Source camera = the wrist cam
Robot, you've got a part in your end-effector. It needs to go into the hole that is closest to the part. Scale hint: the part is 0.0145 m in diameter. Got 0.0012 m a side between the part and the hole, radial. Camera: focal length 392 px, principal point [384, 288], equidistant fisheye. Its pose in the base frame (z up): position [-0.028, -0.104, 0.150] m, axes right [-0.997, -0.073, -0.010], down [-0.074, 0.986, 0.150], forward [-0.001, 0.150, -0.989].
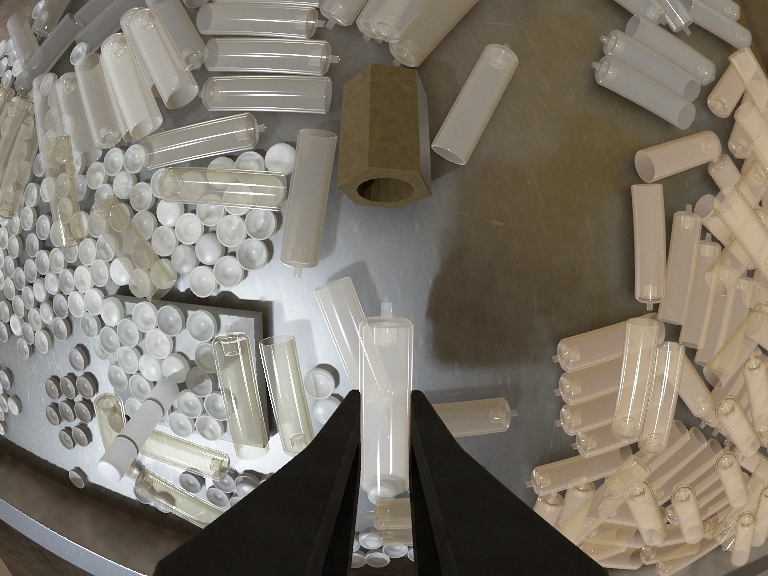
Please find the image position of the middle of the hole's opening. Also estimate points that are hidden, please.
[385, 190]
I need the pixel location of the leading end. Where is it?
[386, 302]
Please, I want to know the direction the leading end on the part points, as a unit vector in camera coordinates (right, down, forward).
[0.01, -1.00, -0.04]
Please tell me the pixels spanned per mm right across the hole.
3.4
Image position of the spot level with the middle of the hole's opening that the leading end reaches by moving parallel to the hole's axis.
[387, 186]
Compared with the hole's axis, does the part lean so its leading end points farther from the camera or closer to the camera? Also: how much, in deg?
14 deg closer
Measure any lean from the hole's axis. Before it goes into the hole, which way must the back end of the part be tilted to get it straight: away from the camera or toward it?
The back end must be tilted 14° toward the camera.
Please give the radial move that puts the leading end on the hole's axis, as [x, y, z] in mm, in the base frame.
[0.5, 1.1, -2.9]
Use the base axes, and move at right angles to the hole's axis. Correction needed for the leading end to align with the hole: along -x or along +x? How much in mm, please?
0.5 mm +x
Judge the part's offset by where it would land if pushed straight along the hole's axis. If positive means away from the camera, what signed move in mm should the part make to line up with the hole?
+3.1 mm
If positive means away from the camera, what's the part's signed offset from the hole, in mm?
-3.1 mm
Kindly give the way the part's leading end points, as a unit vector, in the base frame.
[0.07, -0.99, -0.11]
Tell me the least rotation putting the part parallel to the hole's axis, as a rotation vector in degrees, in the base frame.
[14, 1, 0]
